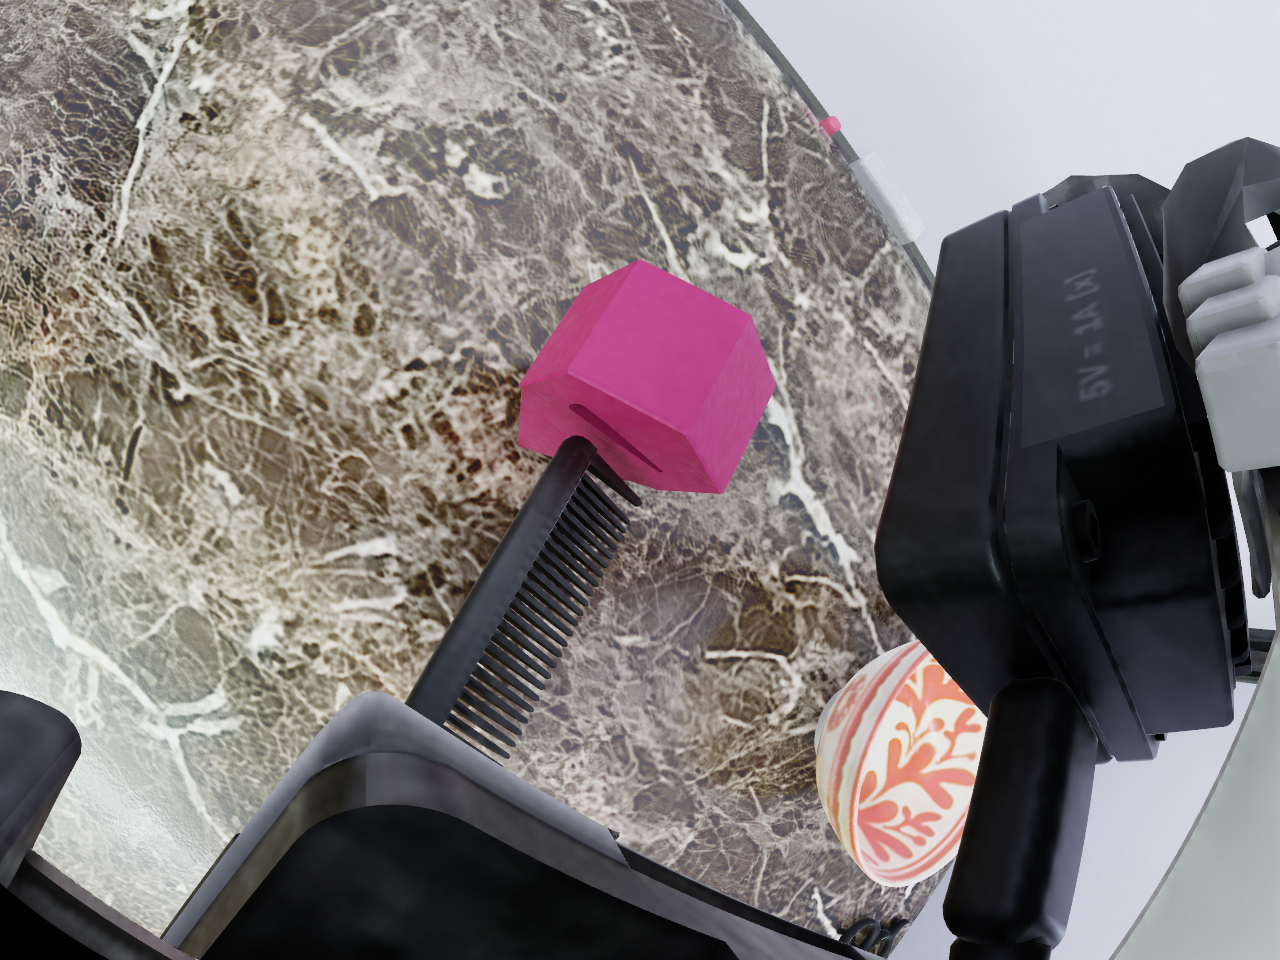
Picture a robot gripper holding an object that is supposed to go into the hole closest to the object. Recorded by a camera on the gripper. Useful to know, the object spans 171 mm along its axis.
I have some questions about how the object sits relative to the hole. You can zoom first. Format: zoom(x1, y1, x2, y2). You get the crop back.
zoom(240, 270, 780, 810)
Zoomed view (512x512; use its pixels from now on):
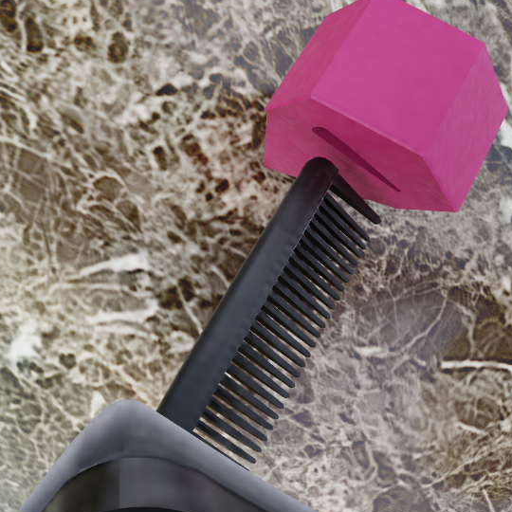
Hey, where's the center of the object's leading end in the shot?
(349, 187)
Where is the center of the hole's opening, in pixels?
(358, 160)
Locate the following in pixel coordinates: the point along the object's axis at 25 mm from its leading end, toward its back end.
(308, 264)
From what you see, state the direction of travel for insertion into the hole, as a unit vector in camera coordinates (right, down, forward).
[0.47, -0.85, 0.26]
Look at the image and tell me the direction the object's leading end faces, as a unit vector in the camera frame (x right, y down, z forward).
[0.35, -0.71, 0.62]
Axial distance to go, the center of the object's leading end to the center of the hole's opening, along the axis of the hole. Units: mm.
6.9 mm
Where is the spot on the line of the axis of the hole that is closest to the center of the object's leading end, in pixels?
(345, 183)
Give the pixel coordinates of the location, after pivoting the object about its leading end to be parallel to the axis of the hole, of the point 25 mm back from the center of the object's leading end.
(299, 274)
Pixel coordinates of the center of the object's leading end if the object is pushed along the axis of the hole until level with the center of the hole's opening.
(362, 164)
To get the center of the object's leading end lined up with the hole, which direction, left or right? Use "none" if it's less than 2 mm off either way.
none
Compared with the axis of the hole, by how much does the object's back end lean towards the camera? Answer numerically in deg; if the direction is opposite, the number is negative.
+23
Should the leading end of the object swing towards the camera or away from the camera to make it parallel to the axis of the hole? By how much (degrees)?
towards, 23°
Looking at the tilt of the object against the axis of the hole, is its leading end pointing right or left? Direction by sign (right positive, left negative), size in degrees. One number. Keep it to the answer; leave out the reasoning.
-1
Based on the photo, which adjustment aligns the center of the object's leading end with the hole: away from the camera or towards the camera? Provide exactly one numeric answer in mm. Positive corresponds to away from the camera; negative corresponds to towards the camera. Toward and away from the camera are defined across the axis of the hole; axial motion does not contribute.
-1.6
